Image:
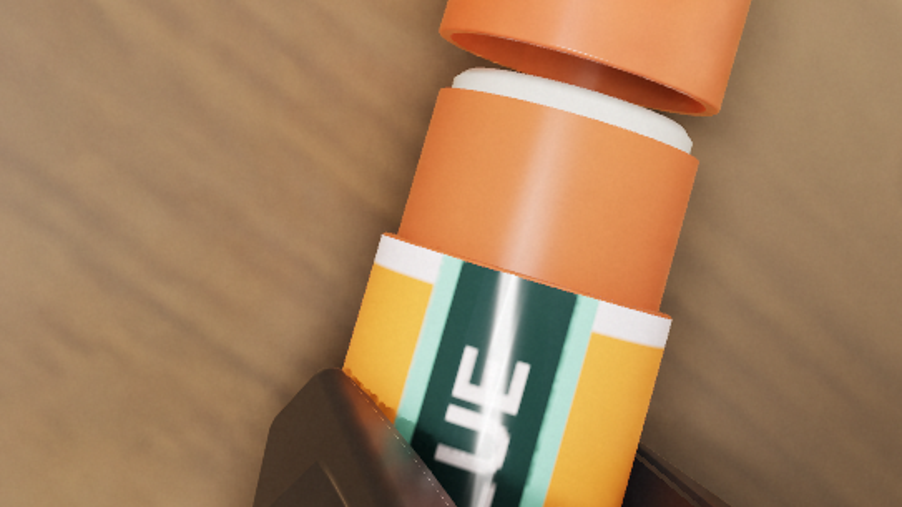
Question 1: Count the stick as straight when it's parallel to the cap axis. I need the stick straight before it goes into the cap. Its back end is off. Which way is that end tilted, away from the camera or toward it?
Toward the camera.
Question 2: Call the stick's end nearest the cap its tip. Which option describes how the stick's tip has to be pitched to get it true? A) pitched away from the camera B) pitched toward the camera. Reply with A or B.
B
